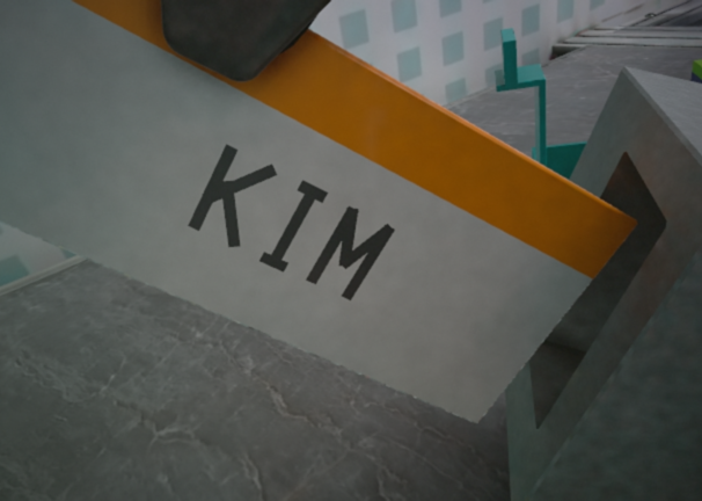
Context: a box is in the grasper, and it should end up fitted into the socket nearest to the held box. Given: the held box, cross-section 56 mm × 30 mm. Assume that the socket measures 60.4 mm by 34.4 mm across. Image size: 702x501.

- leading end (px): x=525, y=299
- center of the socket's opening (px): x=579, y=294
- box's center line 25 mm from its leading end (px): x=438, y=255
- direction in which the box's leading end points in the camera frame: [0.88, 0.42, 0.23]
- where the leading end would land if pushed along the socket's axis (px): x=574, y=312
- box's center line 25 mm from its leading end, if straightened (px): x=422, y=271
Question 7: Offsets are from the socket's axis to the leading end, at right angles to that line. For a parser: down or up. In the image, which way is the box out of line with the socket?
down
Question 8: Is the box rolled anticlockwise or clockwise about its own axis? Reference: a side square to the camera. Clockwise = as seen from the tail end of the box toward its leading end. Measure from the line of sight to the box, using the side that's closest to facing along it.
clockwise
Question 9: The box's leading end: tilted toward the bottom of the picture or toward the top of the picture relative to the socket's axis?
down
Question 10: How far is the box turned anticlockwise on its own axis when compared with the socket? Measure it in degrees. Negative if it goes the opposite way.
15
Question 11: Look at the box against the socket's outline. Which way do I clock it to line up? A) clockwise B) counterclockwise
A
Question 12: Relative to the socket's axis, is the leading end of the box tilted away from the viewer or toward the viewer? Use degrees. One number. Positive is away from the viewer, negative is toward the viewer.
19
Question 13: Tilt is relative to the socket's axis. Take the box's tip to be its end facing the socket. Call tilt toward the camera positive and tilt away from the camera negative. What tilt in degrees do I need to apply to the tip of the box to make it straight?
+19°
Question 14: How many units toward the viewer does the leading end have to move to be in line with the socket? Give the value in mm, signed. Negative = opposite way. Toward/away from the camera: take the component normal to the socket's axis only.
0.1
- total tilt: 22°
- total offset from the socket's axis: 4.4 mm
